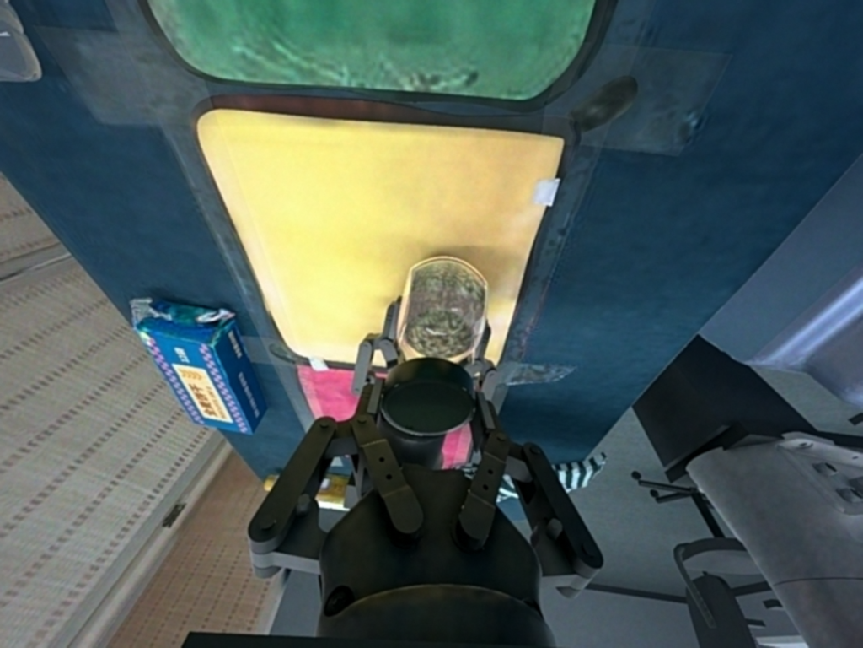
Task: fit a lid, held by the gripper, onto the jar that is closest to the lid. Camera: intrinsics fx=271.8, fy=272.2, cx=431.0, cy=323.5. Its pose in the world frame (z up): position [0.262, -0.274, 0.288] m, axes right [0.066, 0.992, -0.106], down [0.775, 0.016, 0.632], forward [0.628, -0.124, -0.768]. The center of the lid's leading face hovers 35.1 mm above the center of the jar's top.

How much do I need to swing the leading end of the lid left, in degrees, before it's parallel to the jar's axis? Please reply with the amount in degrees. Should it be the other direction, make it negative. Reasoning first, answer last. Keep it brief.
Leading end at [428, 388]
10 mm back along its center line: [428, 399]
If it were straight, that would be at [427, 400]
The difference has a component of 1.3 px right
At about 1.44 px/mm, that's 1.3 / 1.44 = 0.9 mm
Its rear end leans asin(0.9 / 10) = 5° that way, so its leading end points left
Answer: -5

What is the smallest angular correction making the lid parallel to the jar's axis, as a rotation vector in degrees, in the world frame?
[6, 2, 0]

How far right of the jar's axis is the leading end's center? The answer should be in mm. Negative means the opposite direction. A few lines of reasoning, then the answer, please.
Leading end at [428, 388], jar at [437, 345]
Gap along the axis ≈ 35.1 mm
Pushed straight on, it lands at [433, 353]
Its miss has a component of 2.5 px left
Scale that way ≈ 1.23 px/mm
Offset = 2.5 / 1.23 = 2.0 mm
Answer: -2.0

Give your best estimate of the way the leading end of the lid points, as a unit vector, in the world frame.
[0.03, -0.10, -0.99]

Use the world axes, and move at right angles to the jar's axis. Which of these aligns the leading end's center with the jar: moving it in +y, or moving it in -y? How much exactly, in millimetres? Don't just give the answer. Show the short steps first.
Move right ≈ 2.1 mm, along [0.15, 0.99, 0.00]
Move away from the camera ≈ -9.7 mm, along [0.99, -0.15, 0.00]
y: 2.1 × 0.99 + -9.7 × -0.15 = 3.5 mm
Answer: 3.5 mm +y

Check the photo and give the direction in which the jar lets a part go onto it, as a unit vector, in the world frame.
[0.00, 0.00, -1.00]

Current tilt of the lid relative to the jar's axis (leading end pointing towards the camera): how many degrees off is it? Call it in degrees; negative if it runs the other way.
-3

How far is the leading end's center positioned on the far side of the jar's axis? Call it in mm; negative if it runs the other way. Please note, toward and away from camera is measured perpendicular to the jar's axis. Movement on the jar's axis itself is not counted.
9.7

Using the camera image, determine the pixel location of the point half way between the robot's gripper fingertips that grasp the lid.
[427, 394]

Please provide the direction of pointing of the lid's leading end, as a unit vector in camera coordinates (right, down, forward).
[0.01, -0.60, 0.80]

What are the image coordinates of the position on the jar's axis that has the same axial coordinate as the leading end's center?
[432, 380]
